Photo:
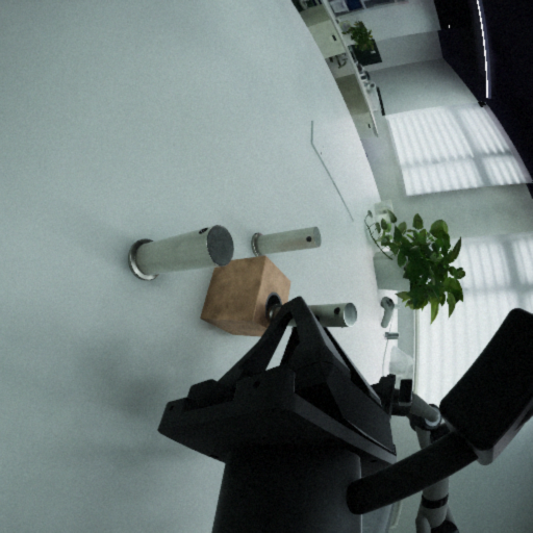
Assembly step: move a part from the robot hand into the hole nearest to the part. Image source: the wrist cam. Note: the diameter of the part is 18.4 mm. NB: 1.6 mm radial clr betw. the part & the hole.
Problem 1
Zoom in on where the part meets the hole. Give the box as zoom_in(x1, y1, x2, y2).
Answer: zoom_in(250, 250, 400, 400)
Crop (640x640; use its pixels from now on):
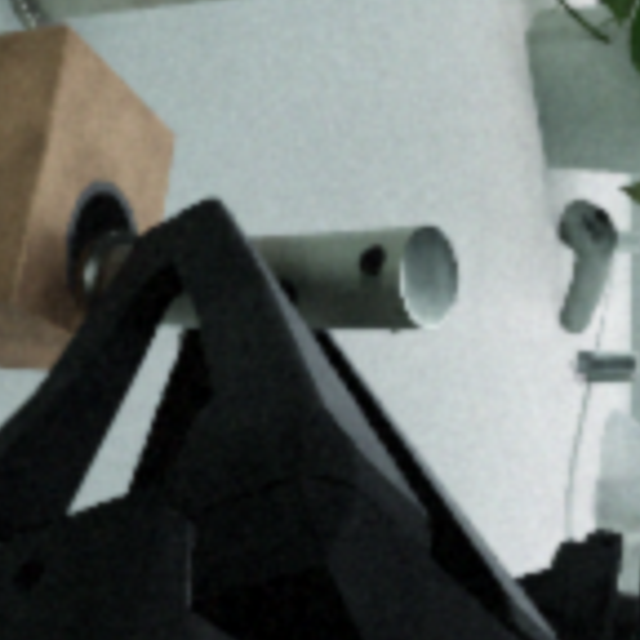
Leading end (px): (115, 284)
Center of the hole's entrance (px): (104, 254)
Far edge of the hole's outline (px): (134, 255)
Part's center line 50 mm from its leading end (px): (353, 280)
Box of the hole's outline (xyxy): [71, 192, 134, 317]
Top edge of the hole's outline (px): (104, 191)
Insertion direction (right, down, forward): [-0.85, 0.09, 0.51]
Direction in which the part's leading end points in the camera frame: [-0.61, 0.15, 0.78]
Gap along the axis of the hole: 4 mm
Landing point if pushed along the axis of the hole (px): (96, 284)

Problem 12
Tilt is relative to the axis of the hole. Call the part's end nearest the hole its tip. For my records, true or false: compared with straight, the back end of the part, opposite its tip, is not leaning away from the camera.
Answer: True

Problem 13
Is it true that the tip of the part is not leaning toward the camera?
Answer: Yes
